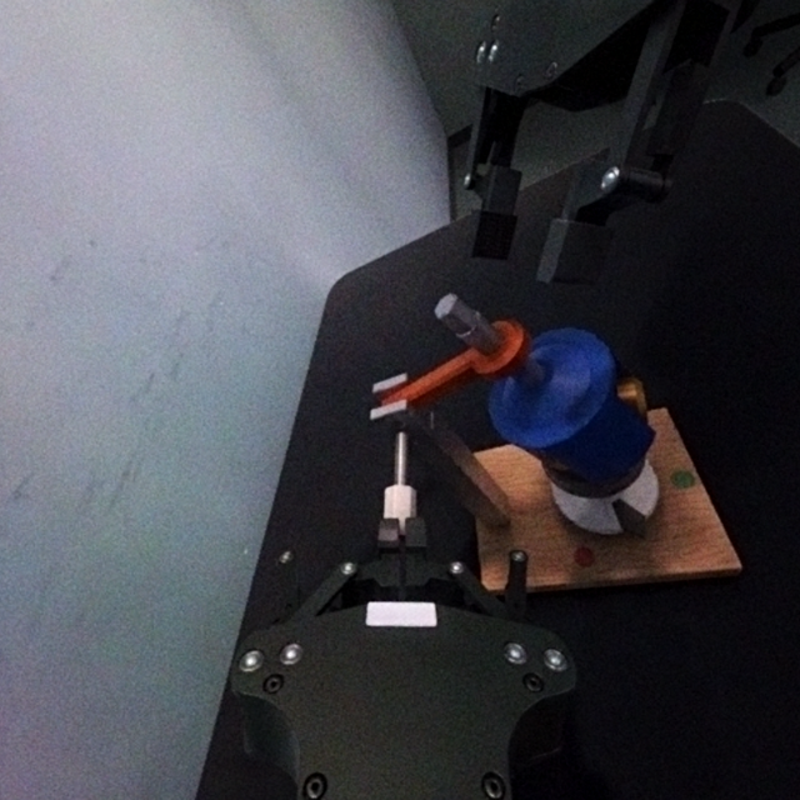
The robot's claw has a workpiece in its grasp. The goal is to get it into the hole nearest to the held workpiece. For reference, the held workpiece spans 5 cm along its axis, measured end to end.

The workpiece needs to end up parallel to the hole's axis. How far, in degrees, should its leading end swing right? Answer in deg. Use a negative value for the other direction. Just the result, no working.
0
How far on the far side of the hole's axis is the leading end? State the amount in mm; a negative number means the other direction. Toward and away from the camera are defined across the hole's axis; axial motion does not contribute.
4.1
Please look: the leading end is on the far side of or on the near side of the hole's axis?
Far side
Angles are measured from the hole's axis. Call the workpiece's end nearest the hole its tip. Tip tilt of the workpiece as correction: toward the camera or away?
As correction, the tip should be tilted 8° away from the camera.
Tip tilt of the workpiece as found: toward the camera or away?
As found, the tip is tilted 8° toward the camera.
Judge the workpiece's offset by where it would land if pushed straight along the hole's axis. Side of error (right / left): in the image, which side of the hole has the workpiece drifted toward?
Right
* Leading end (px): (402,433)
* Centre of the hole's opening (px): (397,424)
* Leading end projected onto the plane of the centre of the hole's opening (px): (402,429)
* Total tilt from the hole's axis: 8°
